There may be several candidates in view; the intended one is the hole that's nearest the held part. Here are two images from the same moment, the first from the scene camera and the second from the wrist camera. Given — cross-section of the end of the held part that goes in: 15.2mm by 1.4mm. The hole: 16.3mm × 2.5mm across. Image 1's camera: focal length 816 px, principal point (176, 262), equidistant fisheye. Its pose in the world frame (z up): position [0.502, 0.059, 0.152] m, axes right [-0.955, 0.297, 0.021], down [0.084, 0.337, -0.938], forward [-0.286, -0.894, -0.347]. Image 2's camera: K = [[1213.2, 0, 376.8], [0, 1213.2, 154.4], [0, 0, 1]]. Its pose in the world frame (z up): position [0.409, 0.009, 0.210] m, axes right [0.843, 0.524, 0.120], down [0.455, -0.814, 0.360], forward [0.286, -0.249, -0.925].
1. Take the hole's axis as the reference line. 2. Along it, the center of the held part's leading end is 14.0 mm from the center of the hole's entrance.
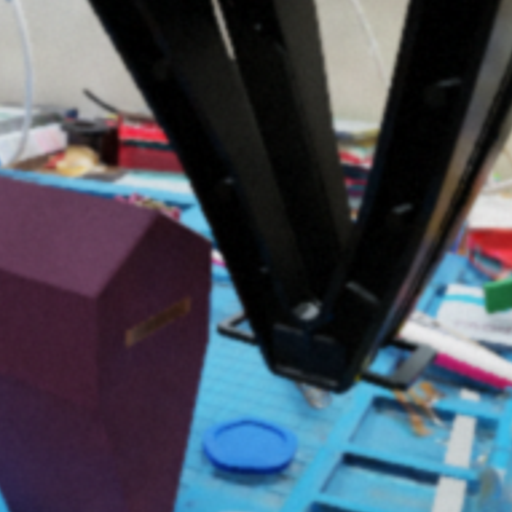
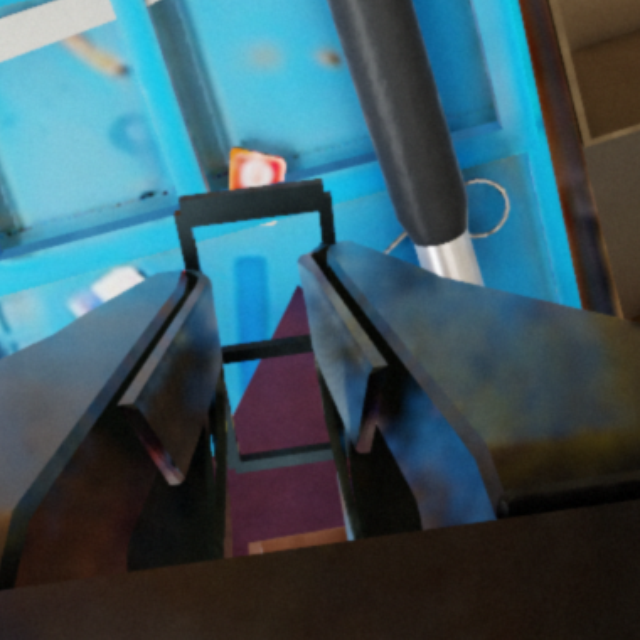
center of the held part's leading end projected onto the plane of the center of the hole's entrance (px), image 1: (168, 296)
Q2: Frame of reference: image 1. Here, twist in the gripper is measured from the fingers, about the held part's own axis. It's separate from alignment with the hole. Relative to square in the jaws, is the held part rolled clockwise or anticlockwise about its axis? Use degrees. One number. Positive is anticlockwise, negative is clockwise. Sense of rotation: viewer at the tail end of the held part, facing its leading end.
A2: -1
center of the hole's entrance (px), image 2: (329, 537)
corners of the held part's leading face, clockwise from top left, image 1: (214, 325), (258, 299), (257, 307), (214, 333)
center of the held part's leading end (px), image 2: (293, 461)
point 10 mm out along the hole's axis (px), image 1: (208, 335)
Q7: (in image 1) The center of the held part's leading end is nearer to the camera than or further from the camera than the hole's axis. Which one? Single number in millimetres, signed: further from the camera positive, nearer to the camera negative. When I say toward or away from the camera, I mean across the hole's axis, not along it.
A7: 0
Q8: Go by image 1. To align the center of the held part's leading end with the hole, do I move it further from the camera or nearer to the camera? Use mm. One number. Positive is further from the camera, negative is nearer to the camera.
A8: 0
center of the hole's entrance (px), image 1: (159, 320)
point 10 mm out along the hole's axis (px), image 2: (318, 467)
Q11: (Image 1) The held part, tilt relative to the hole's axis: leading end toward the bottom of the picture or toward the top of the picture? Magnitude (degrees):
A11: up, 1°
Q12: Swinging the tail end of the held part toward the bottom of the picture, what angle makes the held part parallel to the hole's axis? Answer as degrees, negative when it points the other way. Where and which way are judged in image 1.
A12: -1
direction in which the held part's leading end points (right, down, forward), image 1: [-0.82, -0.22, 0.53]
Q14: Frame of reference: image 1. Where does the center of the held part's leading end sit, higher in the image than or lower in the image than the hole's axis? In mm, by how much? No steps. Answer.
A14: higher, 4 mm
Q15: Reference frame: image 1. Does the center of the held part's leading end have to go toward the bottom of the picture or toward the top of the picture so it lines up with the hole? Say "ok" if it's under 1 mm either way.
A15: down
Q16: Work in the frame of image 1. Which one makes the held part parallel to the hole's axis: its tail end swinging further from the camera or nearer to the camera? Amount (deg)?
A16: further, 1°
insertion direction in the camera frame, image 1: [-0.83, -0.21, 0.52]
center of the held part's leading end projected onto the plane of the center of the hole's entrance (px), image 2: (310, 562)
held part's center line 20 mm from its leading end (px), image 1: (346, 348)
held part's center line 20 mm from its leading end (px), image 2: (269, 302)
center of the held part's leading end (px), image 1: (237, 315)
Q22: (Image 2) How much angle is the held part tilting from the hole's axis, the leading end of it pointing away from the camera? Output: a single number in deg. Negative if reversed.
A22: 0
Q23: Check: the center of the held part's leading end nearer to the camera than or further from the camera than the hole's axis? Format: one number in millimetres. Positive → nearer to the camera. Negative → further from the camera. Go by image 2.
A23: 4
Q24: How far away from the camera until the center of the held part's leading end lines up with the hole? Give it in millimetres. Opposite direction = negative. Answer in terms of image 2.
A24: 4
